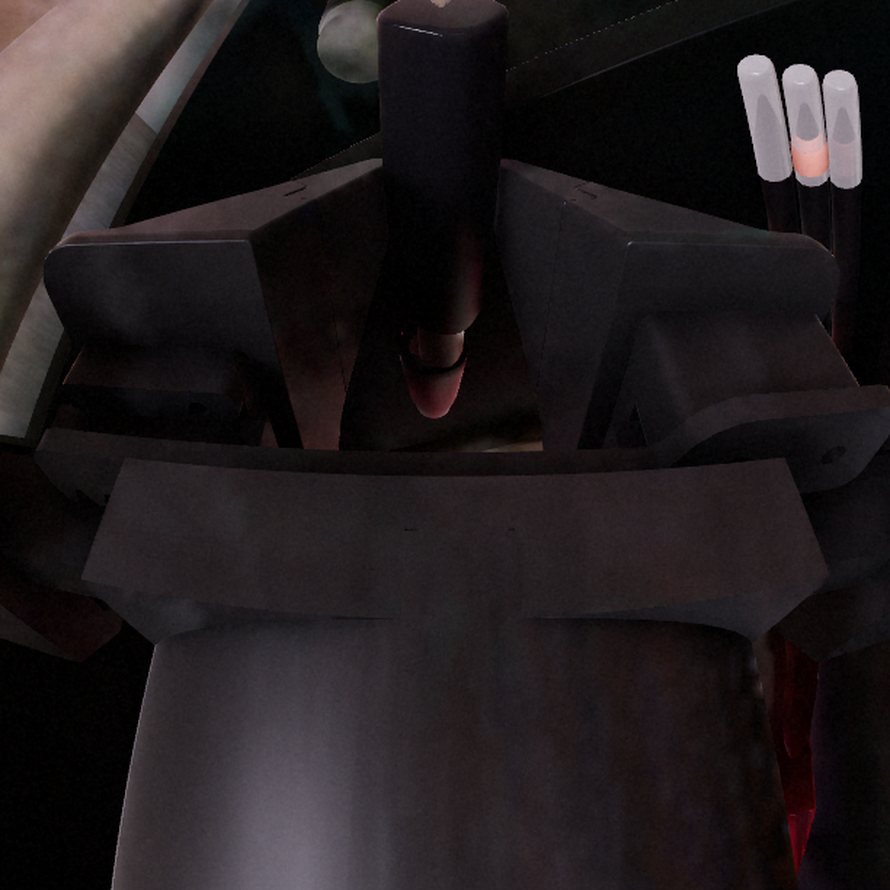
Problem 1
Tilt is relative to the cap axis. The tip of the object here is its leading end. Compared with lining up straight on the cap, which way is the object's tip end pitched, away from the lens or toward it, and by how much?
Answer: Toward the lens, 5°
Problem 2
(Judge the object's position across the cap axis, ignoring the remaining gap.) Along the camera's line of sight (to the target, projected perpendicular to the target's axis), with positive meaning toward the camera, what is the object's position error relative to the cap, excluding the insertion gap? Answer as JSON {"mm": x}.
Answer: {"mm": 3.1}
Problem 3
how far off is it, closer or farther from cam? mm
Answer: closer, 3.1 mm
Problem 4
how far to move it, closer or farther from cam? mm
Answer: farther, 3.1 mm
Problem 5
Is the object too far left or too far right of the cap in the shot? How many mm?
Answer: Right, 2.1 mm
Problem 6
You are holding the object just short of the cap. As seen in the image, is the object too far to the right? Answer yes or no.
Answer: Yes
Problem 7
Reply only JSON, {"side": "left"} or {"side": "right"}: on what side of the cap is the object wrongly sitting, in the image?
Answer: {"side": "right"}
